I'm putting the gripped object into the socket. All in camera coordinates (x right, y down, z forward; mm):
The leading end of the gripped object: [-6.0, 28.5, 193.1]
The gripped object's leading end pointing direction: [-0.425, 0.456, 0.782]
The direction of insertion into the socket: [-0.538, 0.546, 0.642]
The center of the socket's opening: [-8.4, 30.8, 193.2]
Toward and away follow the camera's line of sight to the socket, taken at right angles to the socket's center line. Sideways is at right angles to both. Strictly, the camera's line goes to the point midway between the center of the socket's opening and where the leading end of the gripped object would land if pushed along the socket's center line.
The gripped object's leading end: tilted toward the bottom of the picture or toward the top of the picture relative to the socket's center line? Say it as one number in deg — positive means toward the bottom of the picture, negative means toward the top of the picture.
0
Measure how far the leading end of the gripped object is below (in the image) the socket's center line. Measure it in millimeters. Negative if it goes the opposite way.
0
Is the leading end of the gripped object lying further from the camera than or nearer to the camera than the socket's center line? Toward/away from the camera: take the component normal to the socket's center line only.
Further
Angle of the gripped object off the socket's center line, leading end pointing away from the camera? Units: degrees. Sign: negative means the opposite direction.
11
